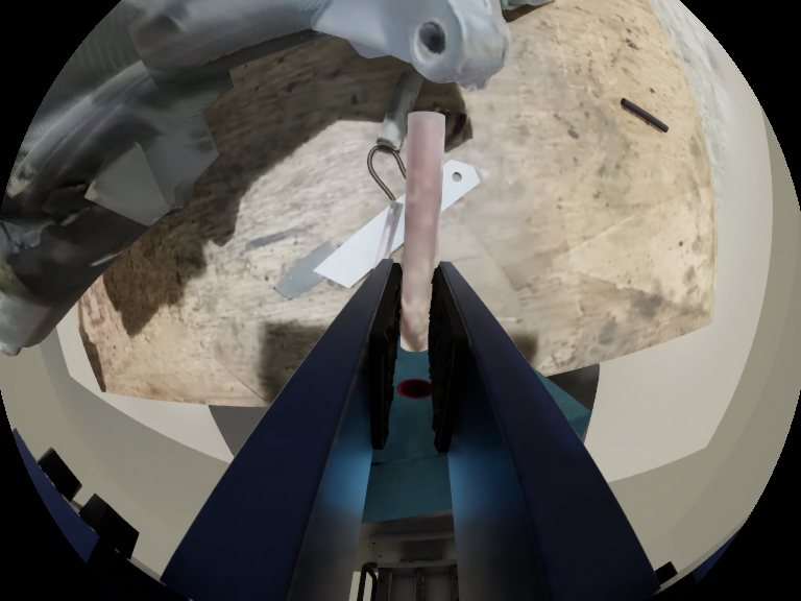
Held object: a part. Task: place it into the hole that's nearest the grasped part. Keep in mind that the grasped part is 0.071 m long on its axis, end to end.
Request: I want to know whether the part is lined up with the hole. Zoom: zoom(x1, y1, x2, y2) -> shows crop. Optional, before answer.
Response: zoom(300, 230, 520, 450)
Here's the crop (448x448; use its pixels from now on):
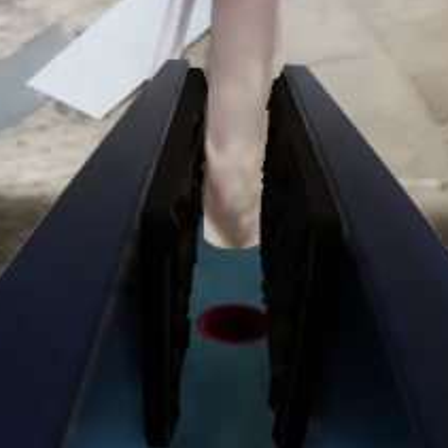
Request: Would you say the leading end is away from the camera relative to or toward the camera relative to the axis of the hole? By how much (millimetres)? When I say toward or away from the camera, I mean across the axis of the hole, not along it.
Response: 5 mm away
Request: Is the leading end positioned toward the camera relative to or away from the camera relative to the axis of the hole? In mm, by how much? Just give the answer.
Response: 5 mm away
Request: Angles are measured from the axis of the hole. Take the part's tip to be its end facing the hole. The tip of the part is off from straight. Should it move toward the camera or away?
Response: toward
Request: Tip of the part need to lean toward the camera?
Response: Yes
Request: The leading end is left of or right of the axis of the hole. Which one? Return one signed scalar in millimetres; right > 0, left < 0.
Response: -2
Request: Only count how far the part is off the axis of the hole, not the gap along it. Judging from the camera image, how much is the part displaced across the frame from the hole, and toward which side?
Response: 2 mm toward the left
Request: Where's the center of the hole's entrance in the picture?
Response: (237, 323)
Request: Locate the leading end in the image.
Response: (234, 233)
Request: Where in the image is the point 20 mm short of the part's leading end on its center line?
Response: (241, 119)
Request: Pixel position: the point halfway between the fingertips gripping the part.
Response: (232, 145)
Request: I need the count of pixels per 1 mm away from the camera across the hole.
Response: 3.2
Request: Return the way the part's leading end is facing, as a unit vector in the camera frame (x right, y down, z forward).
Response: [-0.03, 0.92, 0.39]
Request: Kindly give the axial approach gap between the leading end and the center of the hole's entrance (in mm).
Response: 14
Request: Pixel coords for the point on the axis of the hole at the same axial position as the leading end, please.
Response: (243, 247)
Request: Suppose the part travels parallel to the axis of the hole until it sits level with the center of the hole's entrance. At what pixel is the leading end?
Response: (229, 307)
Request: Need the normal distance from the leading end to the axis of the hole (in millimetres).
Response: 6
